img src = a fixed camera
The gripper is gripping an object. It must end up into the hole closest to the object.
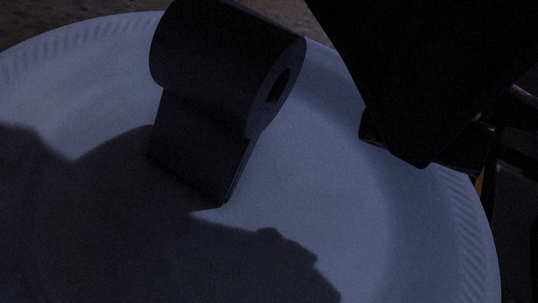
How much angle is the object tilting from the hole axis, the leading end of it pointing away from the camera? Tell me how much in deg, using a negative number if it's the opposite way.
+13
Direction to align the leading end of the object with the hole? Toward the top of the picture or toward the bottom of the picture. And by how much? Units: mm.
Down, 6.3 mm
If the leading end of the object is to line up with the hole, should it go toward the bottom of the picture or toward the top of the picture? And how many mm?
Down, 6.3 mm
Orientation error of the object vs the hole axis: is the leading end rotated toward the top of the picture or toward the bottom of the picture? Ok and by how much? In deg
Down, 13 deg
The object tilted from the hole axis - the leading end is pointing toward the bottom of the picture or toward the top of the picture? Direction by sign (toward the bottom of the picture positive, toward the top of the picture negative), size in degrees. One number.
+13
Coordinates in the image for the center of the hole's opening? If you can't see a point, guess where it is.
(277,90)
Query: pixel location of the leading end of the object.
(365,118)
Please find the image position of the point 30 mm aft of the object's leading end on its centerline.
(459,144)
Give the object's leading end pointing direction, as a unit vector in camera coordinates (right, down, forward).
[-0.85, -0.30, 0.43]
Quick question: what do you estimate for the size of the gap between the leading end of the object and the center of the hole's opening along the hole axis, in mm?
31.3 mm
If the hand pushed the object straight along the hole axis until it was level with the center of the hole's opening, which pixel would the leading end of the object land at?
(287,75)
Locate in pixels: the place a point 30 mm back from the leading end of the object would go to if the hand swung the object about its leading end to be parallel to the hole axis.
(447,164)
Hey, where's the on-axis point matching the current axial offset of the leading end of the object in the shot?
(355,134)
